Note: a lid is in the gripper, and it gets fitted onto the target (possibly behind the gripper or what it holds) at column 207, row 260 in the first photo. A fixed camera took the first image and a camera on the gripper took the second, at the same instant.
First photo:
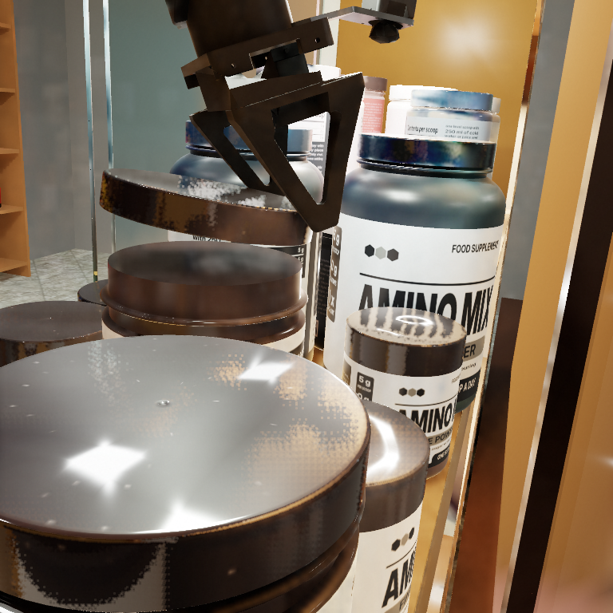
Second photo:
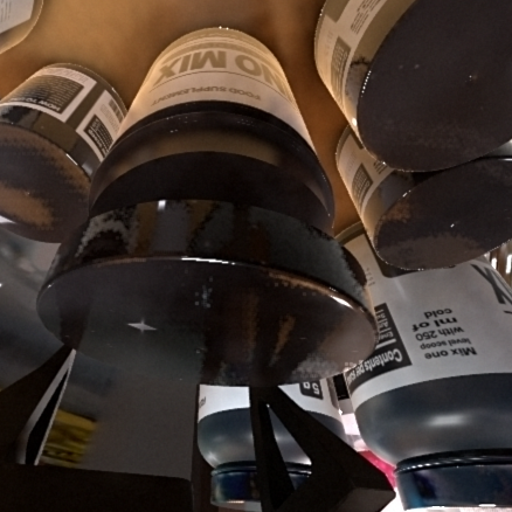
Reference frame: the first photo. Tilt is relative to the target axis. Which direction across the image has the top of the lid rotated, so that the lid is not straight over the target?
Right
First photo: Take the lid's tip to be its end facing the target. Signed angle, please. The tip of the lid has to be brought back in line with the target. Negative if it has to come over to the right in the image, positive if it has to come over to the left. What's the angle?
-8°
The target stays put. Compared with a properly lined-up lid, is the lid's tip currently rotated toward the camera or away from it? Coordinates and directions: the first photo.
The tip is rotated 2° toward the camera.
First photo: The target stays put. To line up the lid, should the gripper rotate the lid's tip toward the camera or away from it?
Rotate the tip 2° away from the camera.
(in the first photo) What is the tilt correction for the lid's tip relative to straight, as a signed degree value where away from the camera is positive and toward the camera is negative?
+2°
